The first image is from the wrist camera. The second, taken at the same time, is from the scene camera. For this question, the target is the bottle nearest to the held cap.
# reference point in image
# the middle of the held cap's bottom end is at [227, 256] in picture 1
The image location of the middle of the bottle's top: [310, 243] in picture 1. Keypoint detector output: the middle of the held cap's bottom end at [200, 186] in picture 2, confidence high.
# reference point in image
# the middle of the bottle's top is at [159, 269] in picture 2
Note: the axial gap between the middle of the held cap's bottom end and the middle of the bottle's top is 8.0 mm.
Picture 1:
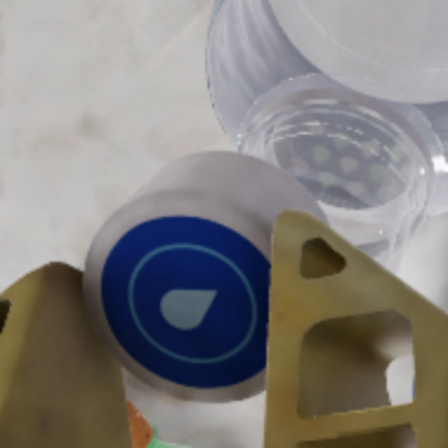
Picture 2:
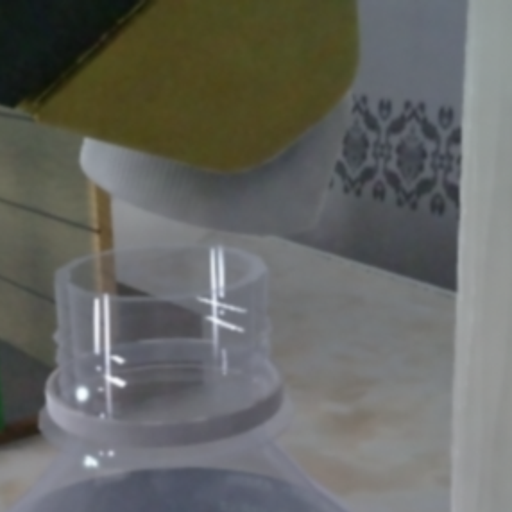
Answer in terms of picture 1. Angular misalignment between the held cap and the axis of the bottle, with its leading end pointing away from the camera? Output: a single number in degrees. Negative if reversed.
16
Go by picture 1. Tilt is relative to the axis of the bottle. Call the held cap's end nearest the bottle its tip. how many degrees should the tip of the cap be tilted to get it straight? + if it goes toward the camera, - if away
+16°
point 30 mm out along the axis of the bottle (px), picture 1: [249, 398]
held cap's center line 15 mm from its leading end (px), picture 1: [191, 304]
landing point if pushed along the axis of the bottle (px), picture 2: [201, 250]
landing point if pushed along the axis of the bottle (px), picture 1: [244, 220]
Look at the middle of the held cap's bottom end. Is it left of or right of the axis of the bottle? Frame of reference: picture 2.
right
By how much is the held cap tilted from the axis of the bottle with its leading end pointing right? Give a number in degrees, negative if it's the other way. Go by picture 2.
-16
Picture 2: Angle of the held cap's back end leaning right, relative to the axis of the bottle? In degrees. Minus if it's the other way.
16
